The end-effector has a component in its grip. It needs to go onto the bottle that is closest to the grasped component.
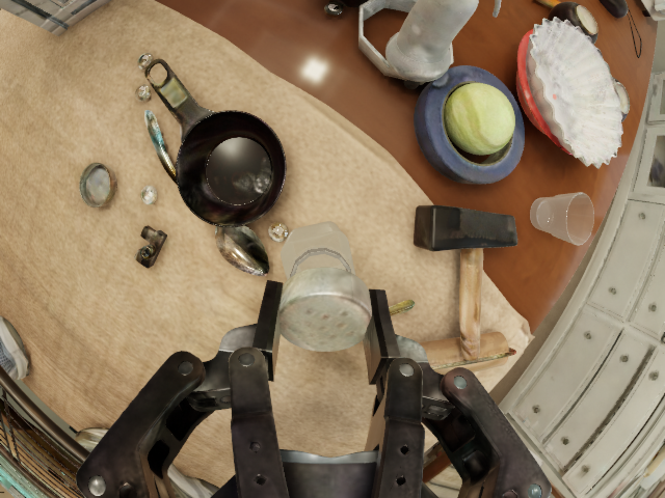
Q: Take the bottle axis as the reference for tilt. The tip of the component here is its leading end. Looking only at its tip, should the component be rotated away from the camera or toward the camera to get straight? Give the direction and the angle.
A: Away from the camera, 25°

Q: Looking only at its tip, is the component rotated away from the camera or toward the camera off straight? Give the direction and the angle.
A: Toward the camera, 25°

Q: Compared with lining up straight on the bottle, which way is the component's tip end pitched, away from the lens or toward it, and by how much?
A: Toward the lens, 25°

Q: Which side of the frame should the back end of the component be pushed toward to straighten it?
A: Right

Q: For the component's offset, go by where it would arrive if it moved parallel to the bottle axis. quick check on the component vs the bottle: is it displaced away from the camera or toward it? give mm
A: toward the camera, 1.6 mm

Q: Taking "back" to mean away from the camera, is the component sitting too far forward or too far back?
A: too far forward

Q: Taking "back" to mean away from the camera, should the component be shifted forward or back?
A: back
